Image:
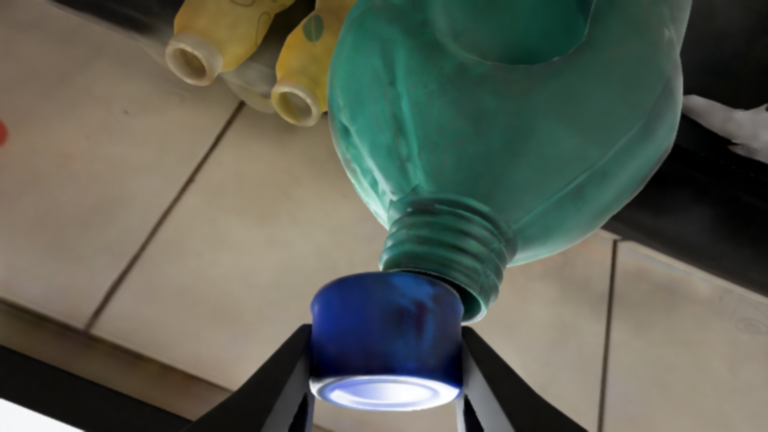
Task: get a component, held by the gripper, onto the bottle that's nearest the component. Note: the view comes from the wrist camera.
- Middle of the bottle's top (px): [431, 298]
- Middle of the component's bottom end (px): [386, 304]
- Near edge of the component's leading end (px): [394, 270]
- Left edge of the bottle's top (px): [377, 279]
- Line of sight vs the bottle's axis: 65.3 degrees
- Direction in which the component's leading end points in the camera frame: [0.02, -0.83, 0.56]
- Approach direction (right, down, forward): [0.32, -0.79, 0.53]
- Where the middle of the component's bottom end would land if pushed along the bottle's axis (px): [395, 279]
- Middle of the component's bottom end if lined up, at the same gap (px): [423, 323]
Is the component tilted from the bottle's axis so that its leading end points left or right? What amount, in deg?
Left, 17.6 degrees
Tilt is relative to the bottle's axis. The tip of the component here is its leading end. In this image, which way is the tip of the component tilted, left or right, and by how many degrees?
Left, 17.6 degrees
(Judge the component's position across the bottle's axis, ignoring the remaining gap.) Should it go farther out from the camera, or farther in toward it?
Farther out from the camera, 3 mm.
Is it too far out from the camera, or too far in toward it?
Too far in toward the camera, 3 mm.
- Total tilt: 17.7 degrees
